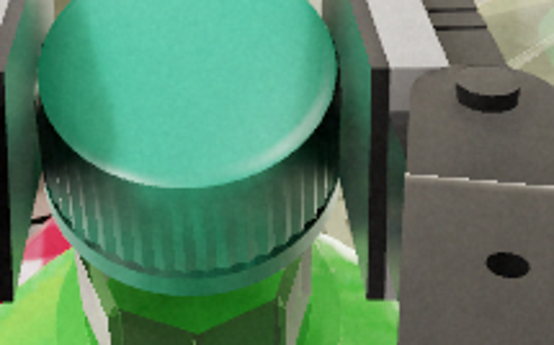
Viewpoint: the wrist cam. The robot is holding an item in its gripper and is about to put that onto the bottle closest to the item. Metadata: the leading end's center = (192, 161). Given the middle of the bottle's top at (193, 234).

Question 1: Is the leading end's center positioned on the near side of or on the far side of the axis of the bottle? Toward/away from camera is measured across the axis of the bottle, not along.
far side

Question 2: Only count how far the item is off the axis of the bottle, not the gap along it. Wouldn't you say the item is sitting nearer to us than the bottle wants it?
No

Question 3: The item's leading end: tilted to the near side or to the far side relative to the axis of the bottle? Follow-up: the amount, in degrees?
0°

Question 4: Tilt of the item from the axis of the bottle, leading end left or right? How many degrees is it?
0°

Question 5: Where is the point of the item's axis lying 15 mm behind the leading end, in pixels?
(186, 66)

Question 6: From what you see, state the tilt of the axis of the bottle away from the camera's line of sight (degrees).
34°

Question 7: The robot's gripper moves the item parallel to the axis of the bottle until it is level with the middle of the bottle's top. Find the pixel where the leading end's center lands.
(196, 221)
